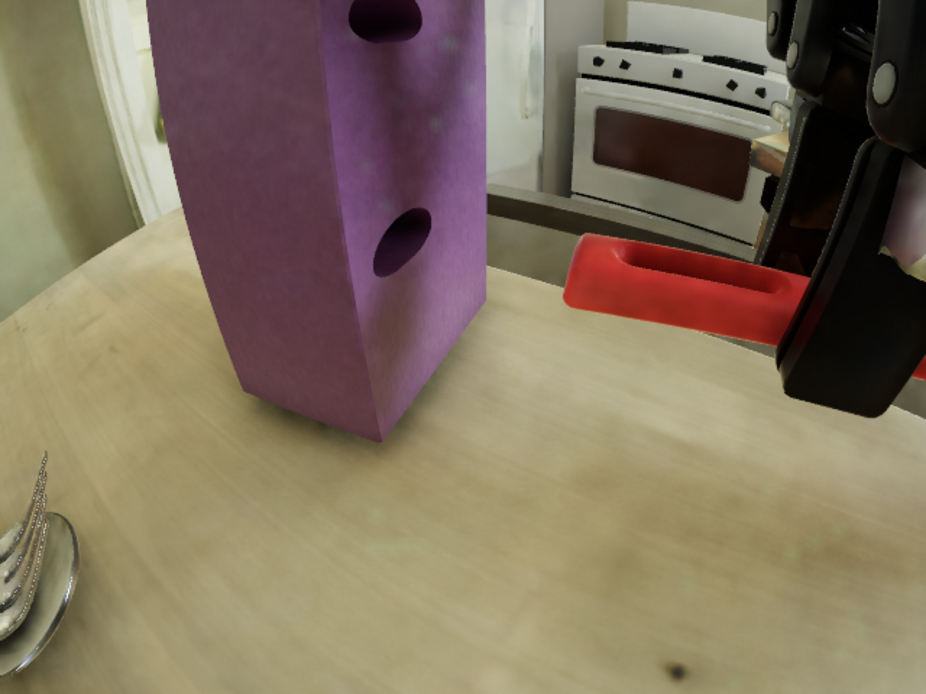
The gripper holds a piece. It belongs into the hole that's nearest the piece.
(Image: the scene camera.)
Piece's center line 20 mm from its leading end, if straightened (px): [684, 288]
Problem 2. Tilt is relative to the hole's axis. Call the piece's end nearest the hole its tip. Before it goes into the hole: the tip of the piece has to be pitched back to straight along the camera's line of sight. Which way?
Away from the lens
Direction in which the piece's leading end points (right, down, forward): [-0.94, -0.18, 0.28]
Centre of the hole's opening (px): [404, 238]
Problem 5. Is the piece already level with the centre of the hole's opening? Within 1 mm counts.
No
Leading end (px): [569, 264]
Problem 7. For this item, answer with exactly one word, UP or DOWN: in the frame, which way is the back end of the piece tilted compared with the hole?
UP
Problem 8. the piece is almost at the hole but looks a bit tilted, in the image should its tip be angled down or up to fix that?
its tip should be angled up.
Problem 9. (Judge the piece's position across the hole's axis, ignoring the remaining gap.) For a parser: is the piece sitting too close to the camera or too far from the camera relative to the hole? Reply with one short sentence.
It is too close to the camera.
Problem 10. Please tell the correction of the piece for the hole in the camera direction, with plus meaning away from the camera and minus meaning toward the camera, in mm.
+0.9 mm
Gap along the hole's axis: 32.3 mm
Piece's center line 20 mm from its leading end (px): [684, 285]
